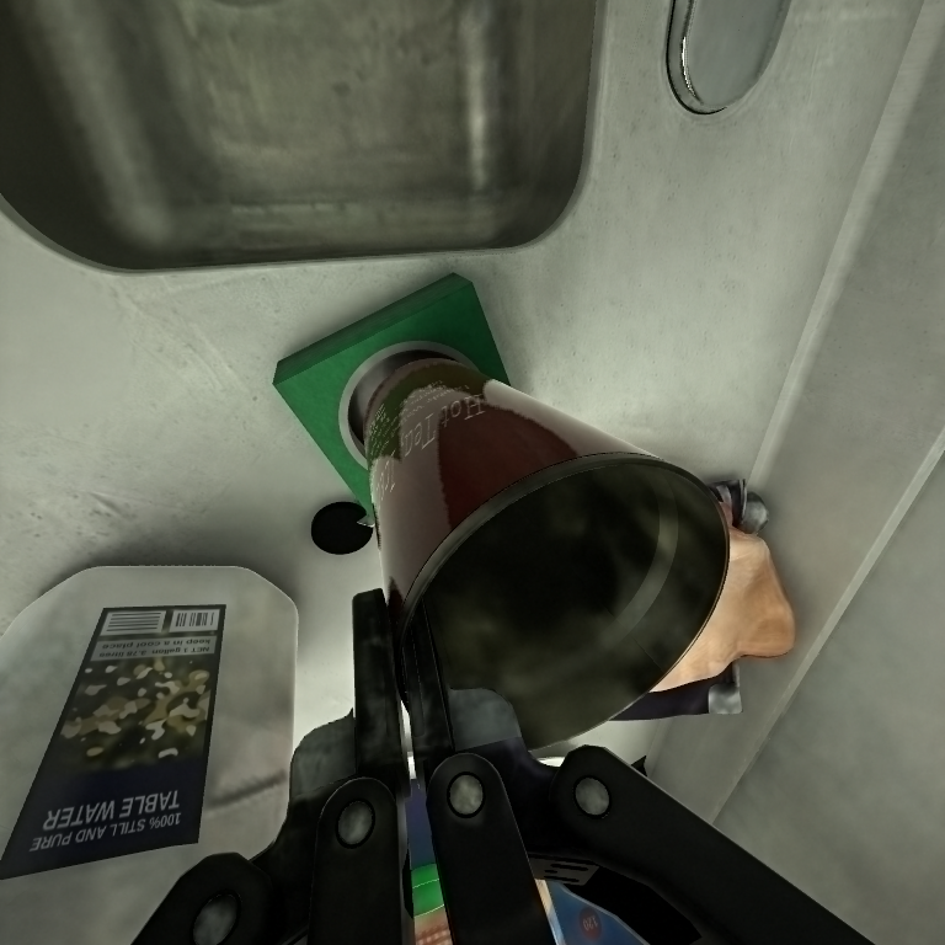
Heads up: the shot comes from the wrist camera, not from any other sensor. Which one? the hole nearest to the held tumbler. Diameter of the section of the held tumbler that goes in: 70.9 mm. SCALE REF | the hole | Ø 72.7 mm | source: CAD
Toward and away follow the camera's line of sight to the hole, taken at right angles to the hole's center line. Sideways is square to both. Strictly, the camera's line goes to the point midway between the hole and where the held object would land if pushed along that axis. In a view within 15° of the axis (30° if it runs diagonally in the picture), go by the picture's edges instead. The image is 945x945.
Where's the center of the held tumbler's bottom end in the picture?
(432, 426)
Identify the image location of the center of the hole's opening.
(418, 417)
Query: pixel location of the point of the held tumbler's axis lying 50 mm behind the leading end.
(462, 467)
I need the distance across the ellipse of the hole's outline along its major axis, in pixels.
137 px
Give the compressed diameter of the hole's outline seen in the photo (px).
124 px
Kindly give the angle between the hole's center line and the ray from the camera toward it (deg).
26°
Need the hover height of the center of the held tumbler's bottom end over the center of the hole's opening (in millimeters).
15.0 mm
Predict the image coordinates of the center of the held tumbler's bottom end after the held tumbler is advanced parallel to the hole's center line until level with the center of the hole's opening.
(426, 414)
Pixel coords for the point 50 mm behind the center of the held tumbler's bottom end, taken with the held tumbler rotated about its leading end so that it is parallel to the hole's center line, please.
(457, 476)
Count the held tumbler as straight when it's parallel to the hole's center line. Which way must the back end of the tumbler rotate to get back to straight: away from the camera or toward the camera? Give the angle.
Away from the camera, 4°
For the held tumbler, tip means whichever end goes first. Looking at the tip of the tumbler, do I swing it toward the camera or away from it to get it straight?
Toward
